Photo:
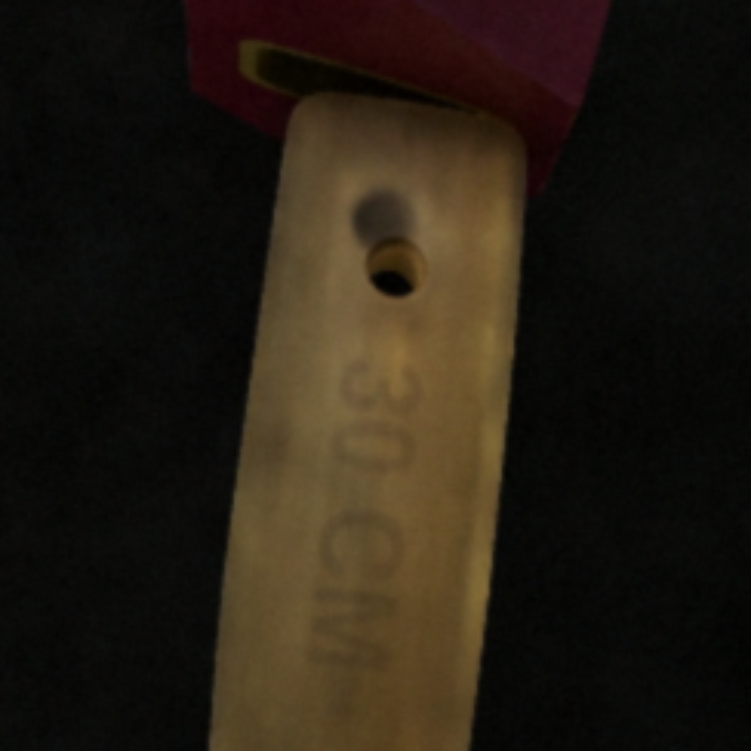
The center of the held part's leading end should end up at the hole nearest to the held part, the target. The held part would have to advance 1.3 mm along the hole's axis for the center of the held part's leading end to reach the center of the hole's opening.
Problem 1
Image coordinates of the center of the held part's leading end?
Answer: (409, 114)

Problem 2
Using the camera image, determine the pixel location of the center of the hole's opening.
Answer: (372, 99)

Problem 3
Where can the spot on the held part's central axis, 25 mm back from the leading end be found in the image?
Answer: (382, 333)

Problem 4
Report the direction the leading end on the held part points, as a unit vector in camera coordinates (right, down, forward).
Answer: [0.10, -0.94, 0.32]

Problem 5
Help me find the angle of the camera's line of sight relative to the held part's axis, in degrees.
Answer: 63

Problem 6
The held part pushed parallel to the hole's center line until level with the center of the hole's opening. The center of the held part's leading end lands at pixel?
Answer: (412, 103)

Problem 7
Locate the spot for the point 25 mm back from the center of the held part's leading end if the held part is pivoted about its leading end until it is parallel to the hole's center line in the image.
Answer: (341, 326)

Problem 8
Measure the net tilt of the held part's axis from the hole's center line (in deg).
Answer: 10
